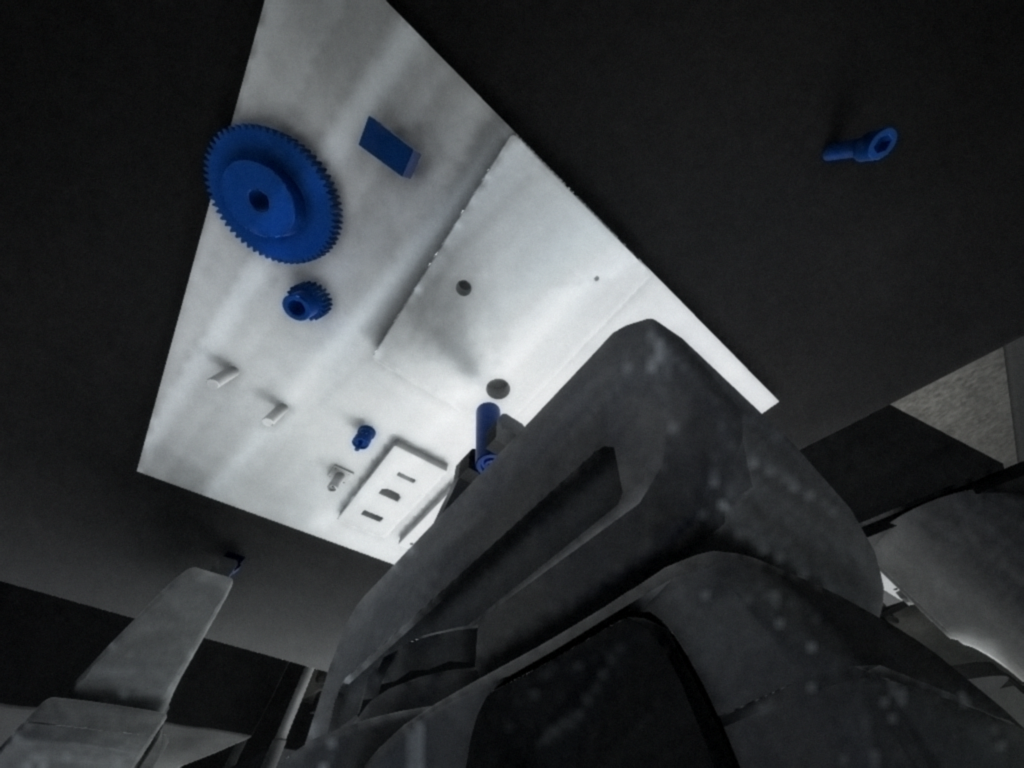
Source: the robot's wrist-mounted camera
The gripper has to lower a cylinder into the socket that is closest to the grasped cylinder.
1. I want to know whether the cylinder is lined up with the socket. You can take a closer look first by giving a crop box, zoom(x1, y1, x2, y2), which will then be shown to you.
zoom(430, 360, 570, 500)
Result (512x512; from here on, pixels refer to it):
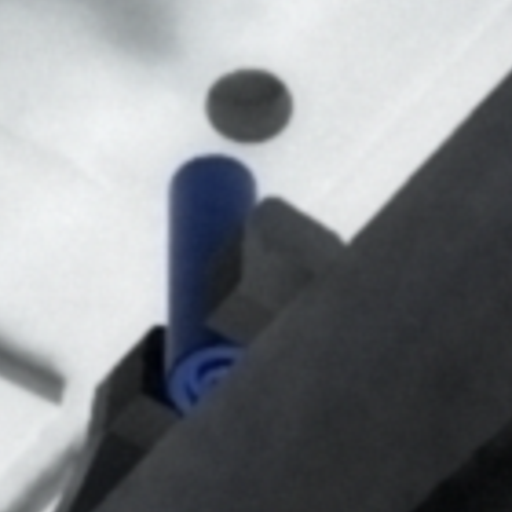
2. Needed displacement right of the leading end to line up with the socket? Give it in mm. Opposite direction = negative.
6
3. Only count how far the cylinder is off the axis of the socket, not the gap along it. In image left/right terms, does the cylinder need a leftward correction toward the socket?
No
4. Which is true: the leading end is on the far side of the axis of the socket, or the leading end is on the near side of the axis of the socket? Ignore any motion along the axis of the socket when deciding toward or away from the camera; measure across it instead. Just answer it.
far side
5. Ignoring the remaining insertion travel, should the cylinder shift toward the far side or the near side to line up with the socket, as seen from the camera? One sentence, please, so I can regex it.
It should shift toward the near side.
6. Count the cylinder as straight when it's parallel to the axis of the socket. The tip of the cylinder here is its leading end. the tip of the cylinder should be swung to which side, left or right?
right
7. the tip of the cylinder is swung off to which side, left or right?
left
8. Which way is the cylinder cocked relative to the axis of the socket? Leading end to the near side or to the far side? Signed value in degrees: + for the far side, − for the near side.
1
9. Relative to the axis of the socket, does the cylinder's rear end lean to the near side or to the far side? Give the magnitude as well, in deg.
1° to the near side
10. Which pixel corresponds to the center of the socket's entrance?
(249, 107)
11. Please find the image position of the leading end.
(213, 190)
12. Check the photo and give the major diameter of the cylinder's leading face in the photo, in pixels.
89
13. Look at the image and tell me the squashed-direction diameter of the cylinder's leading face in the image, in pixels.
73
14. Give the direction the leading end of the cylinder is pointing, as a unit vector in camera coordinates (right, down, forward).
[-0.09, -0.49, 0.86]
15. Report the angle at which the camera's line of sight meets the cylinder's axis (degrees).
35
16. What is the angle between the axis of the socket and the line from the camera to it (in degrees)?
31
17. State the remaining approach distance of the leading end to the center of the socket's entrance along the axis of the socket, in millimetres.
19 mm
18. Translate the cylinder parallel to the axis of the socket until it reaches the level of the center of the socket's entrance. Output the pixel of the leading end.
(216, 132)
